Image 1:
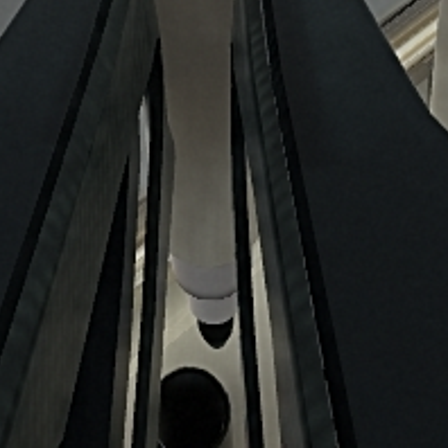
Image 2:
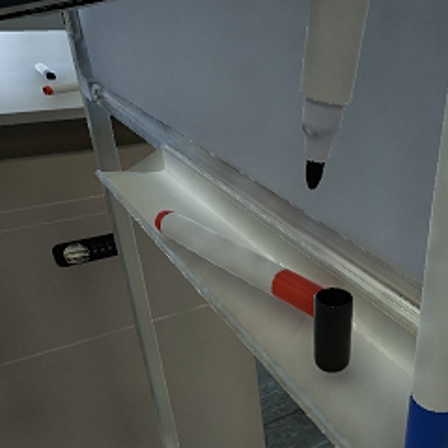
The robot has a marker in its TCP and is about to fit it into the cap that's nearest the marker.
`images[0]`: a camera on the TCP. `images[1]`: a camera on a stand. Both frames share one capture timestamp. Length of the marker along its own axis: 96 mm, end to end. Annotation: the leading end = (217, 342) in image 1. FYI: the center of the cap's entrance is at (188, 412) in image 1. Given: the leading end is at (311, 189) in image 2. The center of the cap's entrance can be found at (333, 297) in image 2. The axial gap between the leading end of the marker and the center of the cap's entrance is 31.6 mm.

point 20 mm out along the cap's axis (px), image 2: (333, 228)
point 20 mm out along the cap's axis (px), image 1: (179, 343)
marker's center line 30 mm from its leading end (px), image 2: (333, 45)
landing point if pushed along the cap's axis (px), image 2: (314, 306)
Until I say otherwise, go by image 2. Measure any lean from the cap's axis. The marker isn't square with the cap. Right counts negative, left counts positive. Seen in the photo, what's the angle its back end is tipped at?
-10°
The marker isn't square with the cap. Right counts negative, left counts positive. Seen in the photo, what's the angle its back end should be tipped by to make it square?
10°
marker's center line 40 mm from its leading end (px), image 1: (200, 73)
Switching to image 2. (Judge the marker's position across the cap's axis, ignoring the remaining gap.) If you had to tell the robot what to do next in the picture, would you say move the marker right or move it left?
I'd say move it right.
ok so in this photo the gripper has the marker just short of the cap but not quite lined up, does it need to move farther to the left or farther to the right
farther to the right
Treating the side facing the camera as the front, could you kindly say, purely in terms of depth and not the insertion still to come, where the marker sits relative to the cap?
In front of it
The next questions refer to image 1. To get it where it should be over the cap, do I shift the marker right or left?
left
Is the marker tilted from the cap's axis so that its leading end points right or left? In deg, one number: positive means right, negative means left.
-1
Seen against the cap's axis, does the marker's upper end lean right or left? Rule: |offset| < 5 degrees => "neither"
neither
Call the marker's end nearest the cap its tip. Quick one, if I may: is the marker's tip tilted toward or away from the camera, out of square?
Toward
